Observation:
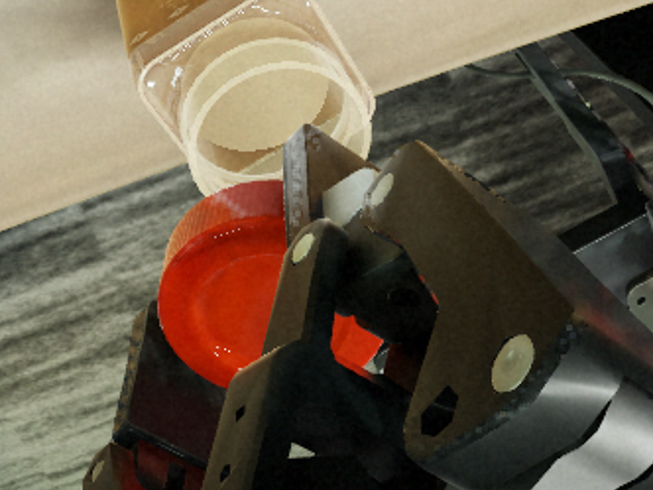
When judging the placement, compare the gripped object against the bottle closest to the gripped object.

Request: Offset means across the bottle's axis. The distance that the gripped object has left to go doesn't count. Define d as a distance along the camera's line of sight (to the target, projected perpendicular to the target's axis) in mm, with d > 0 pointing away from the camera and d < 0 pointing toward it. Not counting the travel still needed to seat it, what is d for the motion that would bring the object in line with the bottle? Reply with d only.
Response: -18.8
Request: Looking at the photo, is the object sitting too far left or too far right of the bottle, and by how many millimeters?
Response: Too far left, 9.7 mm
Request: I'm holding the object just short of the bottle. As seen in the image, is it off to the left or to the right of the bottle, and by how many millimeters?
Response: To the left, 9.7 mm
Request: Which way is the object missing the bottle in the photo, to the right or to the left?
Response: It's missing it to the left.
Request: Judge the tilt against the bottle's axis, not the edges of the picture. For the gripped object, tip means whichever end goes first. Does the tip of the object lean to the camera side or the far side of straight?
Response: It leans to the far side, by 6°.
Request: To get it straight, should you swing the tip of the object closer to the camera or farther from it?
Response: closer
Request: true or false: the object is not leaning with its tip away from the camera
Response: false
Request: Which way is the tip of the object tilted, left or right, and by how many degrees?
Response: Right, 12 degrees
